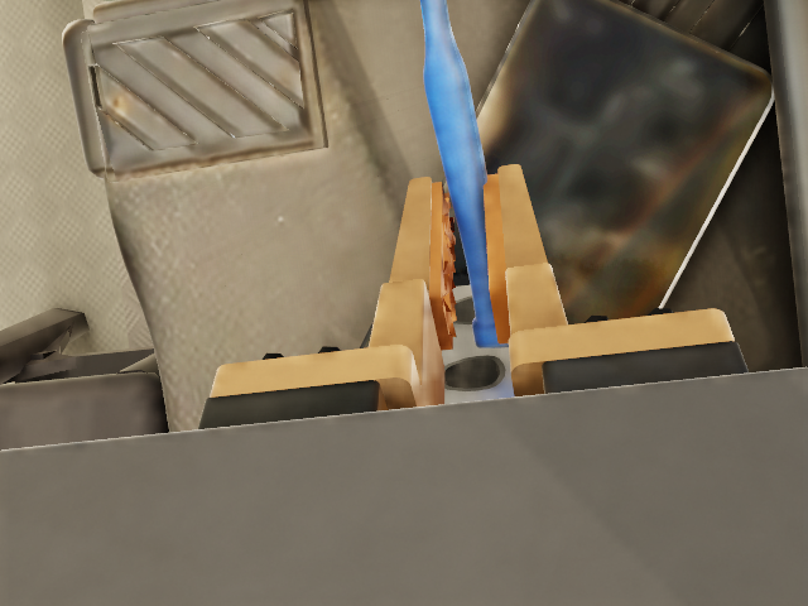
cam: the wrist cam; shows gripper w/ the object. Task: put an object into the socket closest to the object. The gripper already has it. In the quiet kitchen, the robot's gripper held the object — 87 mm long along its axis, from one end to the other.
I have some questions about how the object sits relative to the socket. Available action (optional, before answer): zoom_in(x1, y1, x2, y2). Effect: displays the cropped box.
zoom_in(430, 230, 650, 450)
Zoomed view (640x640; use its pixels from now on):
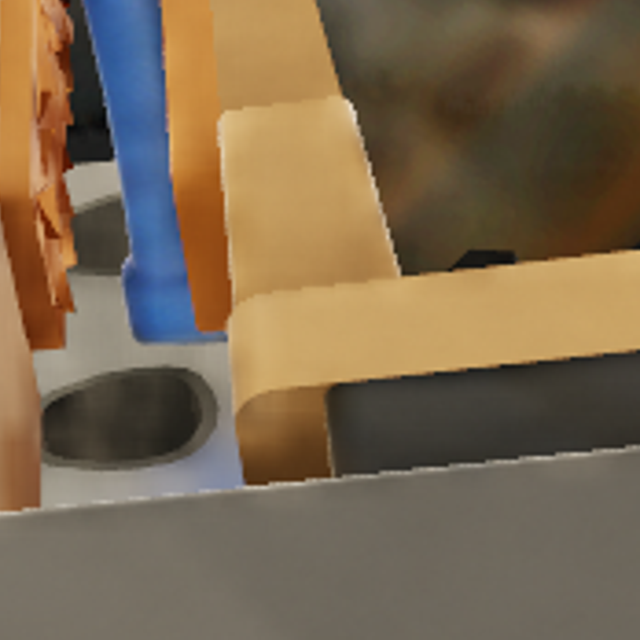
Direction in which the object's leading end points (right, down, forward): [0.20, 0.72, 0.66]
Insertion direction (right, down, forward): [0.19, 0.78, 0.60]
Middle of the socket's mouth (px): (118, 418)
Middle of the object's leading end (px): (187, 342)

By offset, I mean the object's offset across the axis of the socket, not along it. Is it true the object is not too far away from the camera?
No

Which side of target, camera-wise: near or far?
Far.

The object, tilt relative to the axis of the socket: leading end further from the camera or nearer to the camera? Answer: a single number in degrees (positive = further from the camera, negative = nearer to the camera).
5
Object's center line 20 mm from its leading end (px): (151, 150)
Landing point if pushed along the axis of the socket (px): (195, 389)
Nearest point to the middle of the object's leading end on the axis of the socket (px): (109, 372)
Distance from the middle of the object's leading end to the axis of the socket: 6.5 mm
